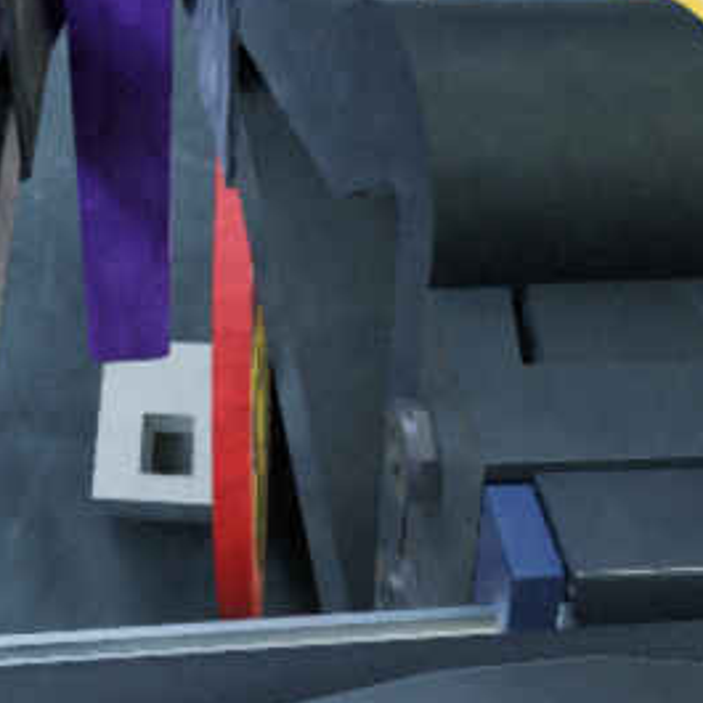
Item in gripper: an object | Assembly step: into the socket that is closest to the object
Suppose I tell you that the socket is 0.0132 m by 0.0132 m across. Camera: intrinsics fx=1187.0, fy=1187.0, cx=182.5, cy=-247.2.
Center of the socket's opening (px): (167, 444)
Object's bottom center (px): (129, 332)
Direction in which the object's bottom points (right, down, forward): [-0.01, 0.80, 0.60]
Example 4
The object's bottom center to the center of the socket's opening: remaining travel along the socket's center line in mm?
Unclear when looking along the axis: probably 127 to 163 mm. A side view would settle it.
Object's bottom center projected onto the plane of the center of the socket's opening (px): (195, 469)
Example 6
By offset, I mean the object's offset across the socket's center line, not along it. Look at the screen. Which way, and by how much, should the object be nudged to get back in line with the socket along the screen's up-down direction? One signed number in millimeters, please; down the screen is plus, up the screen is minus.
-6 mm
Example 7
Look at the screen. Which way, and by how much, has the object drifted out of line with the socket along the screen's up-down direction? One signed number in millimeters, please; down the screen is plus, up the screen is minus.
+6 mm
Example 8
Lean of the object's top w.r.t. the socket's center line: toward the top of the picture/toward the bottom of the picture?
Up
